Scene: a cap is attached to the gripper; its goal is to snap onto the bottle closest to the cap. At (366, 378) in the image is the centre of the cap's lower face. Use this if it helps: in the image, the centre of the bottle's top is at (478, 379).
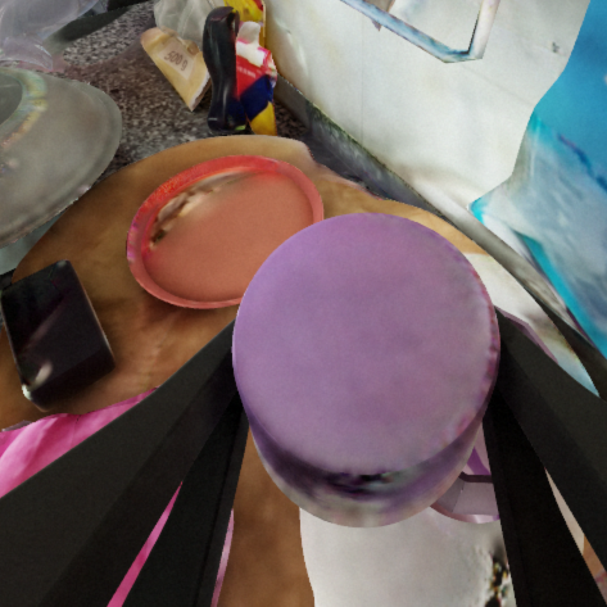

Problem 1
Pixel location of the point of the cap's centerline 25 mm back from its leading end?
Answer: (367, 323)
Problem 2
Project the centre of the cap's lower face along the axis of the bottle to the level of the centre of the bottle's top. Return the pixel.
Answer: (365, 407)
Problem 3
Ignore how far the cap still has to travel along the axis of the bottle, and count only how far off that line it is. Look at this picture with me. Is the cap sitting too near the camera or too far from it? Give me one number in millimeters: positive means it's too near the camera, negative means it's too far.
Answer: +14 mm
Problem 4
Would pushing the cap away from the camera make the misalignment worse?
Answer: No
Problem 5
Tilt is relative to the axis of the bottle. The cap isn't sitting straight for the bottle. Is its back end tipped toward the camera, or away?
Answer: Toward
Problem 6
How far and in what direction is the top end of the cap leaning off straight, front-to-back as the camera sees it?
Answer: 3° toward the camera
